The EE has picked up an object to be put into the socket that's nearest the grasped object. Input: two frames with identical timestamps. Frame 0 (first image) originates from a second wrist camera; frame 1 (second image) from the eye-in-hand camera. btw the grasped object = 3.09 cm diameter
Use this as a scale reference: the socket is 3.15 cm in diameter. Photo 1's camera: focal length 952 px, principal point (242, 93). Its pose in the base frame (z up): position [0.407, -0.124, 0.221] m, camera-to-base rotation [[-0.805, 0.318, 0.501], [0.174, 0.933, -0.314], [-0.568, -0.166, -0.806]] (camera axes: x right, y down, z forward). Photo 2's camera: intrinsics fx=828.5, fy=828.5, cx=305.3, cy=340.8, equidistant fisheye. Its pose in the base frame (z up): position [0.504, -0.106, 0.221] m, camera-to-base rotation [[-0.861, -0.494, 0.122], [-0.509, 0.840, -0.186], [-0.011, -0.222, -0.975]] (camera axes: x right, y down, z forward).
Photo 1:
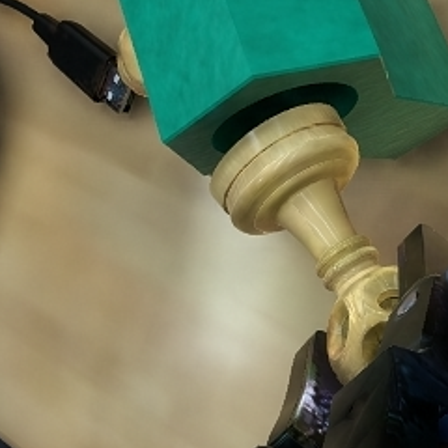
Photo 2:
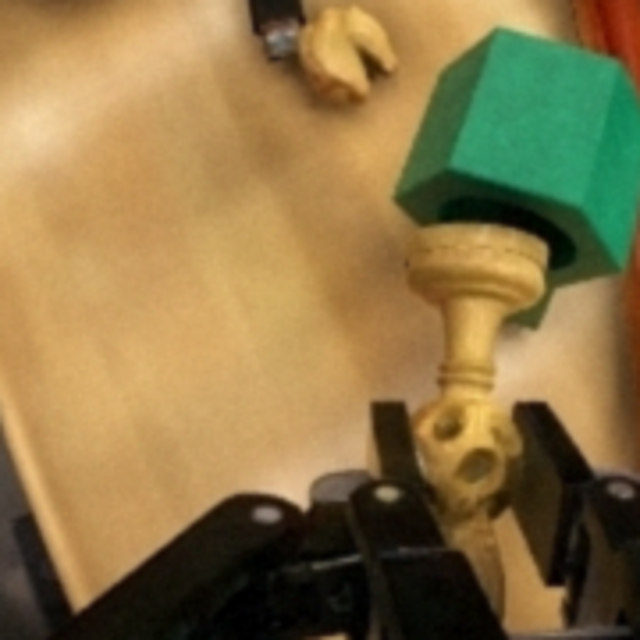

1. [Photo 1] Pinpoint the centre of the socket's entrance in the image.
(285, 121)
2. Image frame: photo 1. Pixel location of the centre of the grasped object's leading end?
(275, 155)
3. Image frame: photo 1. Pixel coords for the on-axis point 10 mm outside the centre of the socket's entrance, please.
(301, 165)
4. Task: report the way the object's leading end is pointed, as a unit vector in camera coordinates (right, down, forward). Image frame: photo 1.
[-0.50, -0.72, 0.48]
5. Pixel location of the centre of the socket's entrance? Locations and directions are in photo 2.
(506, 235)
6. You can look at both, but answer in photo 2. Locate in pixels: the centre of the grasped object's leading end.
(475, 249)
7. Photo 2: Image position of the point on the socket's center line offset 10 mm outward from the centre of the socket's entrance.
(492, 277)
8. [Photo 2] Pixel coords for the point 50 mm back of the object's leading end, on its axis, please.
(459, 487)
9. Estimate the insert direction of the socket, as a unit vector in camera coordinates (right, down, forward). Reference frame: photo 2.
[0.36, -0.91, 0.20]
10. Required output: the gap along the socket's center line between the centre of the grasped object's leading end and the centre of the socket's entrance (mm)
5 mm
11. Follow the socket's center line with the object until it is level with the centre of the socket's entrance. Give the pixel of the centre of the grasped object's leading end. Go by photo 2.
(483, 228)
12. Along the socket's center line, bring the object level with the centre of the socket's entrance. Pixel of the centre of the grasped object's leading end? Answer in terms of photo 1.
(267, 132)
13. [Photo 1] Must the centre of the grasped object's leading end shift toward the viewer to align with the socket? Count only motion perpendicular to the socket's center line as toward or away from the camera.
Yes
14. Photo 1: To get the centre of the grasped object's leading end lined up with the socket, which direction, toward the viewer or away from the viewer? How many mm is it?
Toward, 3 mm
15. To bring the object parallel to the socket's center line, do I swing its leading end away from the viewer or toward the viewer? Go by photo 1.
Toward
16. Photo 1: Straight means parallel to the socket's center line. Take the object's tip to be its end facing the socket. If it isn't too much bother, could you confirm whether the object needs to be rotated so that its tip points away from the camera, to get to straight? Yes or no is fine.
No
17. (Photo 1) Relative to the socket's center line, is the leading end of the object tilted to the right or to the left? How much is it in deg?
Left, 14 degrees
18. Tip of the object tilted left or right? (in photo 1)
Left
